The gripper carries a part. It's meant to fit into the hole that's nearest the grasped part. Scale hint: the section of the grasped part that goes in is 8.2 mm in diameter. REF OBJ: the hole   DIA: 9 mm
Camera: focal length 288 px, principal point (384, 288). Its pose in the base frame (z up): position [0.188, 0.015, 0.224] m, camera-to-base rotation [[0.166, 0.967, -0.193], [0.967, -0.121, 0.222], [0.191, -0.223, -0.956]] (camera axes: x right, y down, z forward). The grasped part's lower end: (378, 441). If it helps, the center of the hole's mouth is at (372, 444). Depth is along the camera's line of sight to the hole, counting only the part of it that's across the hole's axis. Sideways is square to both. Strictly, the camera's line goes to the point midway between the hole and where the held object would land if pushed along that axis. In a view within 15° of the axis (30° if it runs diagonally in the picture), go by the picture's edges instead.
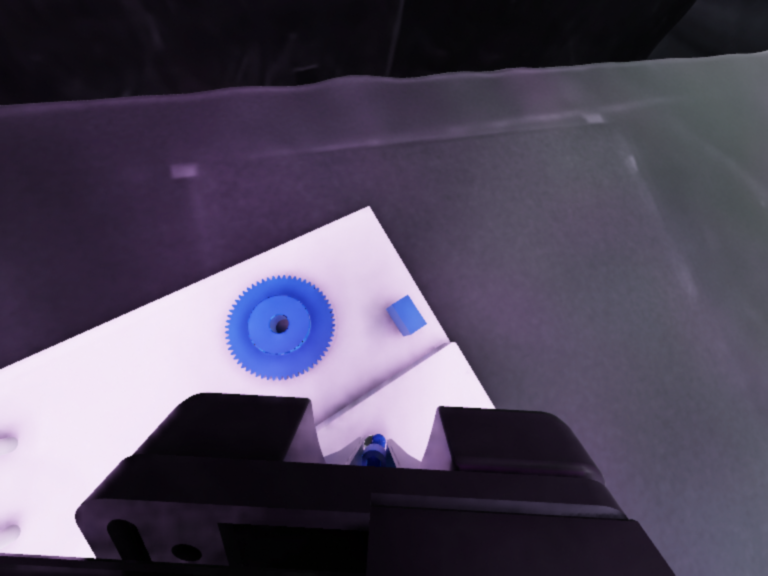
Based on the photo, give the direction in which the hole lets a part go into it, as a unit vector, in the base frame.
[0.00, 0.00, -1.00]
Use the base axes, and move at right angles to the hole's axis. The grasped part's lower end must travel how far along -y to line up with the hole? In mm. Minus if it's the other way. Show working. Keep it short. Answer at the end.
Move right ≈ -3.8 mm, along [-0.37, 0.93, 0.00]
Move to the far side ≈ 0.1 mm, along [0.93, 0.37, 0.00]
y: -3.8 × 0.93 + 0.1 × 0.37 = -3.5 mm
Answer: 3.5
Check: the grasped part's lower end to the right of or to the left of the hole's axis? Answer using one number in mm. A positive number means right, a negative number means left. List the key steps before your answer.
Leading end at (378, 441), hole at (372, 444)
Gap along the axis ≈ 2.9 mm
Pushed straight in, it lands at (377, 439)
Its miss has a component of 7.0 px right
Scale that way ≈ 1.85 px/mm
Offset = 7.0 / 1.85 = 3.8 mm
Answer: 3.8
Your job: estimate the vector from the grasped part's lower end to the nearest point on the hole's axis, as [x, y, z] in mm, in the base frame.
[1.5, -3.5, 0.0]
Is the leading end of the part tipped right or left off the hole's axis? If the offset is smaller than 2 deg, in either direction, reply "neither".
right
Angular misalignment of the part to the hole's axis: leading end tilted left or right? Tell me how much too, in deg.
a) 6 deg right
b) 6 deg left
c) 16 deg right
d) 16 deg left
c
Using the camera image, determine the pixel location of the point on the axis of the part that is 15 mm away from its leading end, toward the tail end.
(375, 452)
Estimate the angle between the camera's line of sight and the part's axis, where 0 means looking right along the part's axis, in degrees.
21
